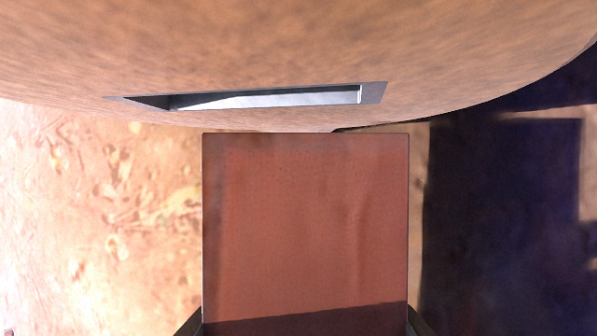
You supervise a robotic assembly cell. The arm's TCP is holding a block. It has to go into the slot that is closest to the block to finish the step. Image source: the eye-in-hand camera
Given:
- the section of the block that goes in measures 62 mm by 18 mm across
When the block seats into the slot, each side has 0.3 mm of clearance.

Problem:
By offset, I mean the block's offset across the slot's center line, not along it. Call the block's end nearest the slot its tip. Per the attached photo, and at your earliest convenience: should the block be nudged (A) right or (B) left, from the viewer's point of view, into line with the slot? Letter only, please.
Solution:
B
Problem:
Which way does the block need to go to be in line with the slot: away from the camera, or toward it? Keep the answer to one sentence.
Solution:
It needs to go toward the camera.
